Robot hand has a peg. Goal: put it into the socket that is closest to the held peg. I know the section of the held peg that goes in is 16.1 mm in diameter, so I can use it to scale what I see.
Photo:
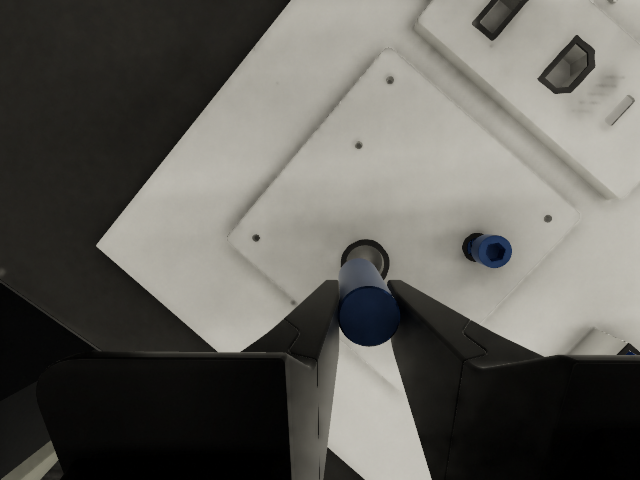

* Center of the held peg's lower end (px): (358, 277)
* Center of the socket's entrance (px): (364, 264)
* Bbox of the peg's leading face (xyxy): [338, 258, 378, 297]
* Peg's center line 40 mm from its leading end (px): (365, 305)
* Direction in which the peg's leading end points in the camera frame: [0.06, -0.09, 0.99]
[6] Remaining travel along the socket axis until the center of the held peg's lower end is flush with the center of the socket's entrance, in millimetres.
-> Hard to tell from nearly end-on: probably 10 to 27 mm. A side view would help.
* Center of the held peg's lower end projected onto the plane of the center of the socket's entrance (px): (356, 270)
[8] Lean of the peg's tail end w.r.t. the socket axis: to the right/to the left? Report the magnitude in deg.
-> 0 deg
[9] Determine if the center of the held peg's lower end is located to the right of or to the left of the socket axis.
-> Left
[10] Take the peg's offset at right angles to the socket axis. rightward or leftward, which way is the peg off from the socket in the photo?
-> leftward
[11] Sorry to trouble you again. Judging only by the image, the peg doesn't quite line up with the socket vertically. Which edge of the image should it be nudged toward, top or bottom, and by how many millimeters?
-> Top, 2.9 mm
